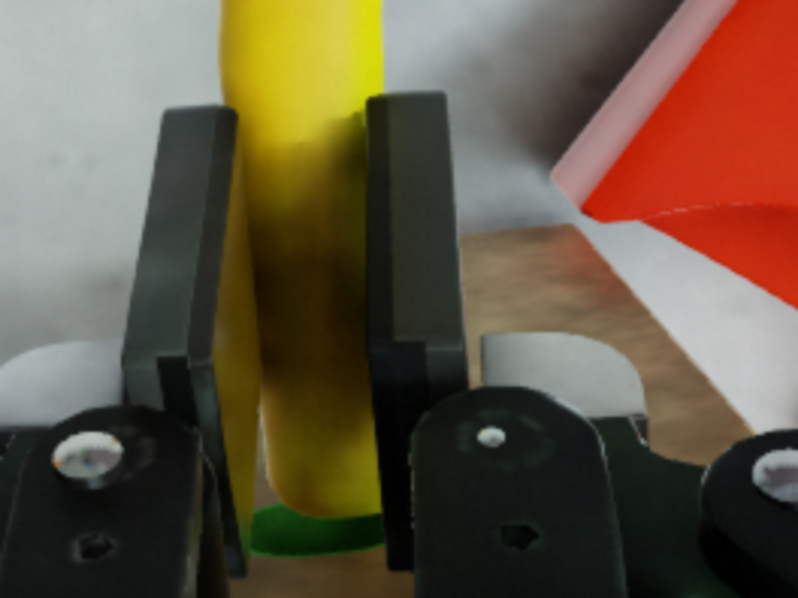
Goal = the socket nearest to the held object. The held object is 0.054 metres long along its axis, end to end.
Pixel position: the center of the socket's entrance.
(324, 525)

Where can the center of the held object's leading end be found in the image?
(348, 501)

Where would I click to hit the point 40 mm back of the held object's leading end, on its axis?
(308, 54)

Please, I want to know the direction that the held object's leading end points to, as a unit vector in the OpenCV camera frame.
[0.10, 0.97, 0.22]

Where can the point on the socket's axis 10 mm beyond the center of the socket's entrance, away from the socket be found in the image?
(314, 417)

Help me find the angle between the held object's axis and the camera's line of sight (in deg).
65 degrees

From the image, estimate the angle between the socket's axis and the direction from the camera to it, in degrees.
68 degrees

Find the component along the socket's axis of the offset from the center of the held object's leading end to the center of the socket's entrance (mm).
2.3 mm

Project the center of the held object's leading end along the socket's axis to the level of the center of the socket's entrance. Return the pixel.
(350, 525)

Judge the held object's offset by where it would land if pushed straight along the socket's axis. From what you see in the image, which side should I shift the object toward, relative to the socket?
The left

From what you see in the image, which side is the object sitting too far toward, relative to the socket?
The right

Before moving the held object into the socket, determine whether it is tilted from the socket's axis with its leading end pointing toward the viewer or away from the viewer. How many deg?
Away, 3 degrees

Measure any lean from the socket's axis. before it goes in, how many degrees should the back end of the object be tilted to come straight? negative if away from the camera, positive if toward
-3°
